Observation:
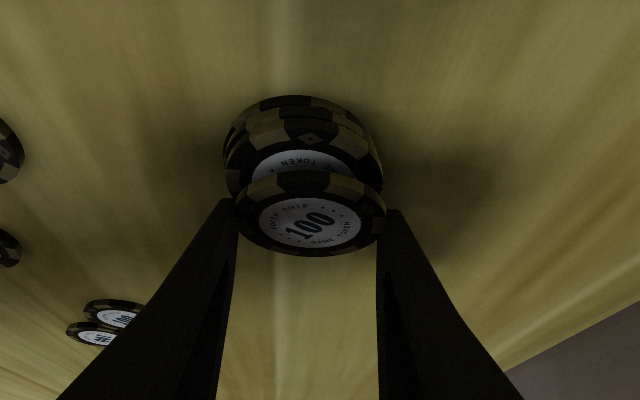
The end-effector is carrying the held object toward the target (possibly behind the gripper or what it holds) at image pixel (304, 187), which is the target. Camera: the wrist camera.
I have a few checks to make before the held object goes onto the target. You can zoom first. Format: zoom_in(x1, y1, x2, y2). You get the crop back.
zoom_in(160, 70, 480, 390)
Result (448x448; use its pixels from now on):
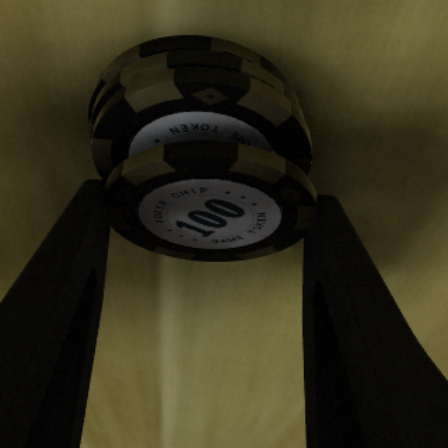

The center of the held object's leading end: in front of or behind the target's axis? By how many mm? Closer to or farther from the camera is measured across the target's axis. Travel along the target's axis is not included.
7.9 mm behind

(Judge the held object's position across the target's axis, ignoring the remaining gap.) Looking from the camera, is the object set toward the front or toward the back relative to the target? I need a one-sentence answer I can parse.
It is set toward the back.

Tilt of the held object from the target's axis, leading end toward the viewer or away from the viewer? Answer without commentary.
Toward

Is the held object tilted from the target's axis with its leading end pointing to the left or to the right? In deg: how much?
1° left

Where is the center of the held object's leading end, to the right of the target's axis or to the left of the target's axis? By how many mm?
2.1 mm right

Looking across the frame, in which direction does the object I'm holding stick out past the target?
To the right.
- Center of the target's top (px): (201, 164)
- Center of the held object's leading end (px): (210, 203)
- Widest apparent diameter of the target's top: 221 px
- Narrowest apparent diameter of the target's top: 144 px
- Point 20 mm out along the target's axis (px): (194, 260)
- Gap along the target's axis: 2.9 mm
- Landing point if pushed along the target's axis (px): (211, 191)
